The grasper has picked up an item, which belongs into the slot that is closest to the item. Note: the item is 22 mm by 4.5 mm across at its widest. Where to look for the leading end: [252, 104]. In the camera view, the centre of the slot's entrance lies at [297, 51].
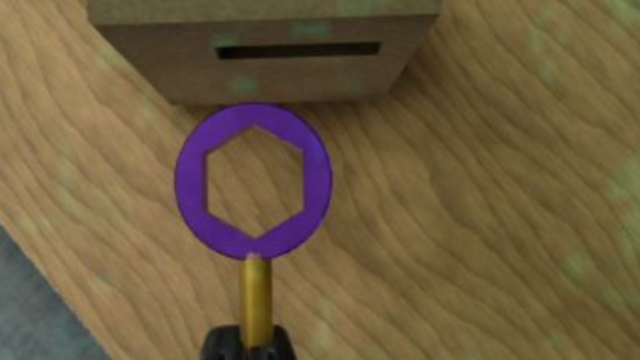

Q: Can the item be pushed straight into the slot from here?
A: No. Twist the item 3.0 degrees clockwise, as seen from its rear end. Move the item 6.7 mm to the right and 5.2 mm away from the viewer. Then push it straight in.

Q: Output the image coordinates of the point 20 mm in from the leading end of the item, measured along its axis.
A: [254, 246]

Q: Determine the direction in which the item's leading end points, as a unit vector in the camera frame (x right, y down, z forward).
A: [-0.01, -1.00, 0.02]

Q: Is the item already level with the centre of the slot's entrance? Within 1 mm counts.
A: no

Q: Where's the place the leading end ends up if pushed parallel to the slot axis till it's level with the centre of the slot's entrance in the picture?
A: [251, 42]

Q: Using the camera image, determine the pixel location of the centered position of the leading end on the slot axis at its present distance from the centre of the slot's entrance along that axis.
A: [299, 109]
